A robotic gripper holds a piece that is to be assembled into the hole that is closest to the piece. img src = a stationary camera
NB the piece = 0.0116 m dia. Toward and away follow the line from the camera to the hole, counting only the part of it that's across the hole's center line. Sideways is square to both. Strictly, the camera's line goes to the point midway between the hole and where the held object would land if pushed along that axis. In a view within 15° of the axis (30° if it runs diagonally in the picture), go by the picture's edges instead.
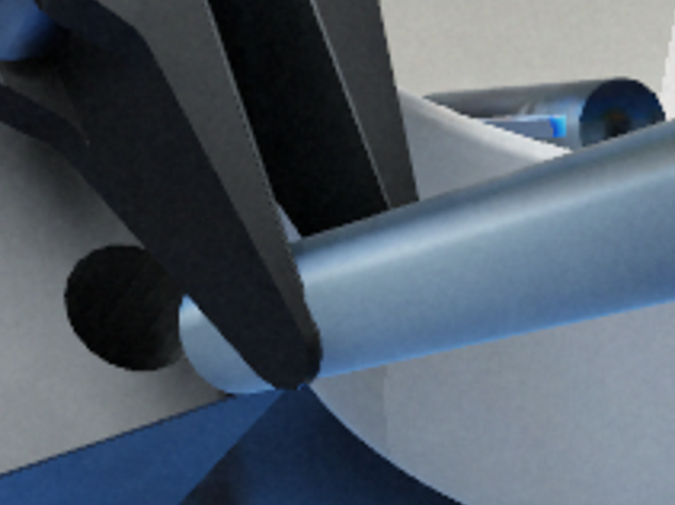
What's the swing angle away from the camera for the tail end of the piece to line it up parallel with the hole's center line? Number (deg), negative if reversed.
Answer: 4.9

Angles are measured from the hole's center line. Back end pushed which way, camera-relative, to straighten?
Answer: Away from the camera.

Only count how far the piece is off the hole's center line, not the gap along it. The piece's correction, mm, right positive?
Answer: -8 mm

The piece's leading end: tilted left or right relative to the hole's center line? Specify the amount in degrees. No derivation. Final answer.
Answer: 18.9 degrees left

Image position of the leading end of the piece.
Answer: (235, 329)

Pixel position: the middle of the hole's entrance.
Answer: (132, 306)

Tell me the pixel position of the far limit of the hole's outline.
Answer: (168, 260)

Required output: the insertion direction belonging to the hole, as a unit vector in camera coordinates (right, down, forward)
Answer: [-0.19, 0.51, 0.84]

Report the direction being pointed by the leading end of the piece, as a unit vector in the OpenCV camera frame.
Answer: [-0.39, 0.23, 0.89]

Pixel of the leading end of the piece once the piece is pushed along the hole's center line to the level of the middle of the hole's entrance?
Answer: (221, 346)

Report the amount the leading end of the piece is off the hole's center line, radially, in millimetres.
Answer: 9

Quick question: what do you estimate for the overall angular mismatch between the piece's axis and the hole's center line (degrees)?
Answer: 19.5
